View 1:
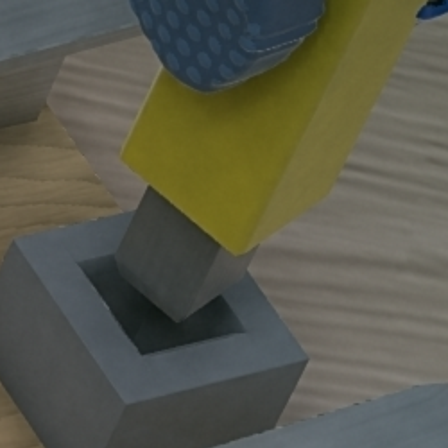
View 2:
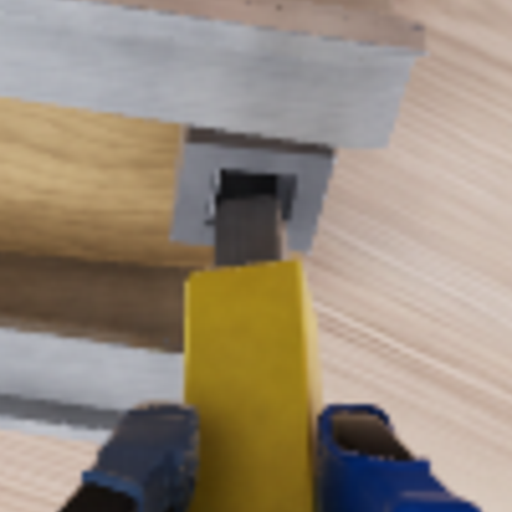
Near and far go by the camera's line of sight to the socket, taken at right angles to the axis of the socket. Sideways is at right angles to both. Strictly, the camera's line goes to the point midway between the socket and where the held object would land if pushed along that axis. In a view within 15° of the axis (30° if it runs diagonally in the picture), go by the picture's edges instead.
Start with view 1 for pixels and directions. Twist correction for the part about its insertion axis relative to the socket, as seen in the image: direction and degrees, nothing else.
clockwise 19.1°
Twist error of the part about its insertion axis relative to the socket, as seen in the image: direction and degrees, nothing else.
counterclockwise 19.1°
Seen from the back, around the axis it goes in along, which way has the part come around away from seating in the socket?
Counterclockwise
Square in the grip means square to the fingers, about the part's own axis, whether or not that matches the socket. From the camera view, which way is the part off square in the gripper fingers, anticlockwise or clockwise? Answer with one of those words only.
anticlockwise
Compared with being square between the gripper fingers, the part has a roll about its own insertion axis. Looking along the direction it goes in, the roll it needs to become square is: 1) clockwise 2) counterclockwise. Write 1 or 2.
1
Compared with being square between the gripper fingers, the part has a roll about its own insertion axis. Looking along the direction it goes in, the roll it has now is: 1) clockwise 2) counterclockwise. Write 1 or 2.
2
